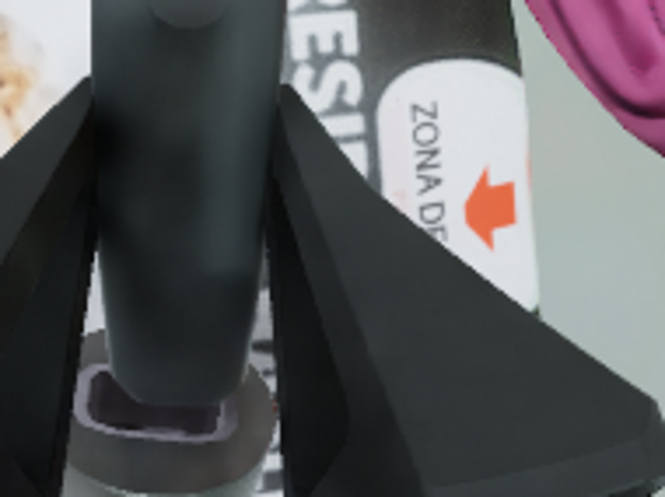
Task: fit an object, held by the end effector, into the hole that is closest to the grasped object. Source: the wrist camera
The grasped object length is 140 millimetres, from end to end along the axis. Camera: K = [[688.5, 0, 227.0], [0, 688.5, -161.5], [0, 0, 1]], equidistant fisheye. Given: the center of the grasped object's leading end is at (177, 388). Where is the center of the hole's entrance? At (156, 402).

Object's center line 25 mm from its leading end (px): (180, 303)
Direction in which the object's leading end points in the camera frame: [-0.05, 0.99, 0.09]
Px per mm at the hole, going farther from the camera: 3.7
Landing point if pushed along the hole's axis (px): (176, 395)
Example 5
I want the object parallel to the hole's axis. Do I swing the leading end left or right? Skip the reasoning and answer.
Left
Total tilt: 5°
